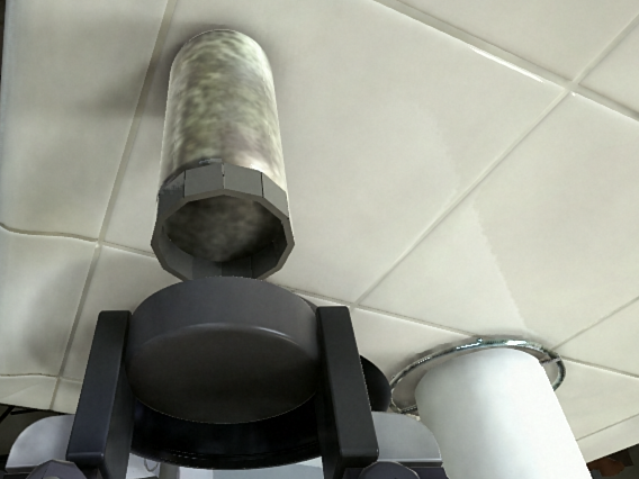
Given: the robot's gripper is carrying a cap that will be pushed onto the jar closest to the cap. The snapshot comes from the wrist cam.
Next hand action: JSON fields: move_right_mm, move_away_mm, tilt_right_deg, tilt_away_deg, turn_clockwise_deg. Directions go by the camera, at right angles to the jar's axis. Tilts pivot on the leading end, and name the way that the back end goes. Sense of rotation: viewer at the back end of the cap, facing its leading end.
{"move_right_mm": -0.1, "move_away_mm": -0.1, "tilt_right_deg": 0, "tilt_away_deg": 0, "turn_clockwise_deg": 0}
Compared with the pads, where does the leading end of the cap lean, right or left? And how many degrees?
Left, 0.1°
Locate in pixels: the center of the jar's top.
(222, 245)
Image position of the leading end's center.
(223, 335)
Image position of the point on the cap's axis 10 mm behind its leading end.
(223, 371)
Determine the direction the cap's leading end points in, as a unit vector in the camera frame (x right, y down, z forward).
[0.00, -0.79, 0.61]
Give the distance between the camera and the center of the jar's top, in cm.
14.4 cm
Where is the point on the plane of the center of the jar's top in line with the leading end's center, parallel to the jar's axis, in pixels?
(222, 245)
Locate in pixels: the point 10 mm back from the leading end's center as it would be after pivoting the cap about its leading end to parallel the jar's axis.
(223, 371)
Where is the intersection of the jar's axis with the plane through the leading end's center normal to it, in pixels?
(223, 334)
